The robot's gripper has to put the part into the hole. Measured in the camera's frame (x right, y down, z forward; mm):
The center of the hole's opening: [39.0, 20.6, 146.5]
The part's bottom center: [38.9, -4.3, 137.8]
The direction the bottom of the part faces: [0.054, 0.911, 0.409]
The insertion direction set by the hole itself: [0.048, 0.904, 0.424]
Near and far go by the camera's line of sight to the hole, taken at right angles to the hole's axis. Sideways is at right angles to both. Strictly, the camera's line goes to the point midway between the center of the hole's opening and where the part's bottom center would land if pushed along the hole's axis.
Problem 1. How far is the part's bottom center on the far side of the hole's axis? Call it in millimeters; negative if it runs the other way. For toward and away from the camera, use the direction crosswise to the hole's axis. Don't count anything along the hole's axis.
2.9
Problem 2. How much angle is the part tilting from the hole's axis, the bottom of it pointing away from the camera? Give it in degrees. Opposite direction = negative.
-1
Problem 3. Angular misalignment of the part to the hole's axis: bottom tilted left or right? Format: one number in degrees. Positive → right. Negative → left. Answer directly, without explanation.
1
